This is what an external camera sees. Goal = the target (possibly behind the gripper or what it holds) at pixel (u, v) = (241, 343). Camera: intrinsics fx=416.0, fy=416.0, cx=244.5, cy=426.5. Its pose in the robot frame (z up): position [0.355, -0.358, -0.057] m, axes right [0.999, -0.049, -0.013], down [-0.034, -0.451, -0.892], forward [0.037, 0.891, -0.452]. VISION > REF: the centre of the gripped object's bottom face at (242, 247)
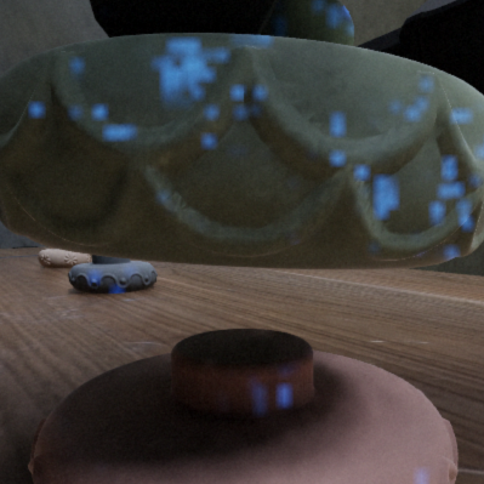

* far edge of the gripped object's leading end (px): (242, 238)
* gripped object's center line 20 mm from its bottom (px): (249, 84)
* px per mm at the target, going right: 5.5
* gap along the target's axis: 16.1 mm
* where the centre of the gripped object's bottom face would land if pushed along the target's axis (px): (244, 349)
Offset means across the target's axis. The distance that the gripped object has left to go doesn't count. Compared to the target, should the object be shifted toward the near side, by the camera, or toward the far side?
Toward the far side, 4.0 mm.
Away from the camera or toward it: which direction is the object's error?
Toward the camera.
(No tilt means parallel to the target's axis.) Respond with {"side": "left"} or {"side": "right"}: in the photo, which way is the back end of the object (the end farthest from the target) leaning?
{"side": "right"}
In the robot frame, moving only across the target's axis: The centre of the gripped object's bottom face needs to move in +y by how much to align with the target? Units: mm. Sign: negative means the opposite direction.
4.0
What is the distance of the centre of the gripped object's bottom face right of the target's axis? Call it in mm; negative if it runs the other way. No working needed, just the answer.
0.4
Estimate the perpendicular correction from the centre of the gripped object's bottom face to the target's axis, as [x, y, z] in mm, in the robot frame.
[-0.3, 4.0, 0.0]
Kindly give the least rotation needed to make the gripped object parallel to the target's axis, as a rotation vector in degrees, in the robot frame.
[0, -3, 0]
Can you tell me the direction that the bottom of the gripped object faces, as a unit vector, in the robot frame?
[-0.06, 0.00, -1.00]
